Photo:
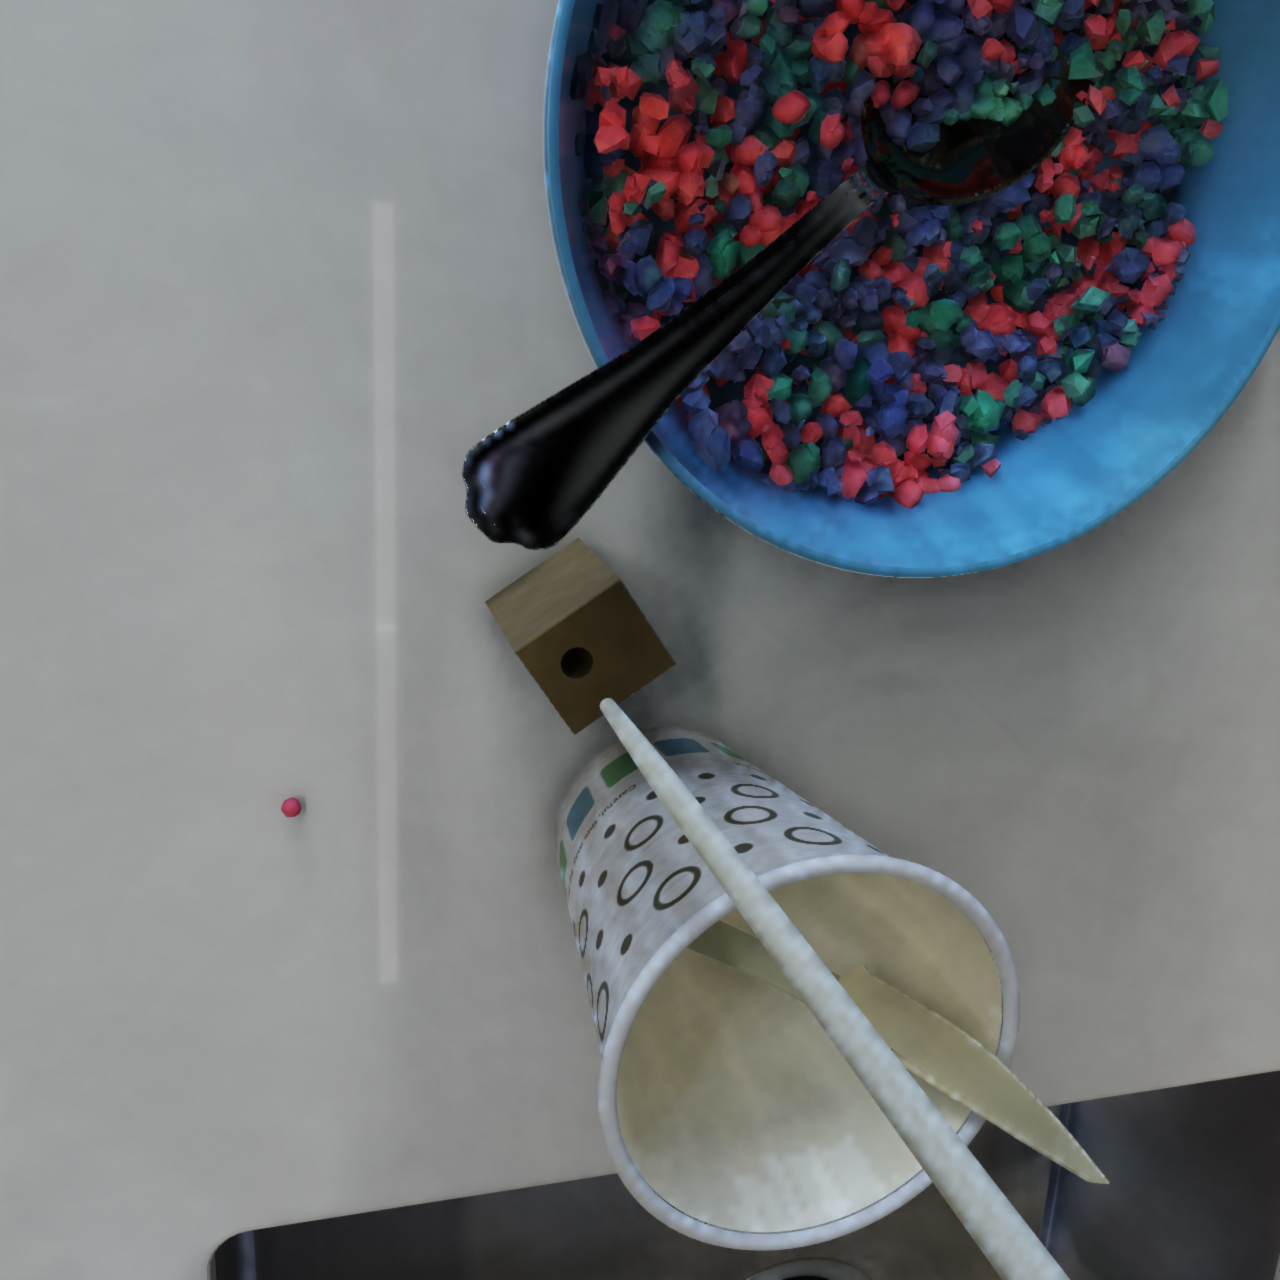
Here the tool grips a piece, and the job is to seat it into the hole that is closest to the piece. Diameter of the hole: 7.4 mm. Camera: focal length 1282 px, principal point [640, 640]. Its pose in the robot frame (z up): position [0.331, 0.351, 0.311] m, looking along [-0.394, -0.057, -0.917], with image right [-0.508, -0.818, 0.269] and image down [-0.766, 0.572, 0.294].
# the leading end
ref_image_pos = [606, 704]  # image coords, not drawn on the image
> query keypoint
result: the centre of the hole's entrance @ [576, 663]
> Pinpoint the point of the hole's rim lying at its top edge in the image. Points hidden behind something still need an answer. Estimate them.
[576, 647]

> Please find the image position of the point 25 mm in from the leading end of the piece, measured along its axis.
[639, 749]

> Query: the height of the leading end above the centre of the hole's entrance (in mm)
24.5

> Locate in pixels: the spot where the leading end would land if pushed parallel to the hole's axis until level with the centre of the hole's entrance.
[580, 668]

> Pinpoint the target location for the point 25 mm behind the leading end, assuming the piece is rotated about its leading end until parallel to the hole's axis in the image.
[638, 749]

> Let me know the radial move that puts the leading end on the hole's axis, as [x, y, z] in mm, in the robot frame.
[1.5, 0.0, 0.0]

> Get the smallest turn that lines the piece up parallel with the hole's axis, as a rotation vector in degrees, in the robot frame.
[0, 0, 0]

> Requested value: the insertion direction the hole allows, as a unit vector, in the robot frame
[0.00, 0.00, -1.00]

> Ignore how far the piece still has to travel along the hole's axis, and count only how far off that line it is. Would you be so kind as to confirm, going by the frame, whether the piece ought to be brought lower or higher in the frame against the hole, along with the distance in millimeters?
Higher, 1.3 mm

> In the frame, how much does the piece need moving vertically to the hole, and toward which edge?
1.3 mm, toward the top edge

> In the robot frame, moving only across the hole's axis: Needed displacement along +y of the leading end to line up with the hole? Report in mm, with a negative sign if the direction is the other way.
0.0

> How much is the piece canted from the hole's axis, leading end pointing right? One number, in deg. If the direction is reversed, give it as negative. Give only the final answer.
0

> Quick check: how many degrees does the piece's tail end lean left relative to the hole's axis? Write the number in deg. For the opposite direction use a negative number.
0
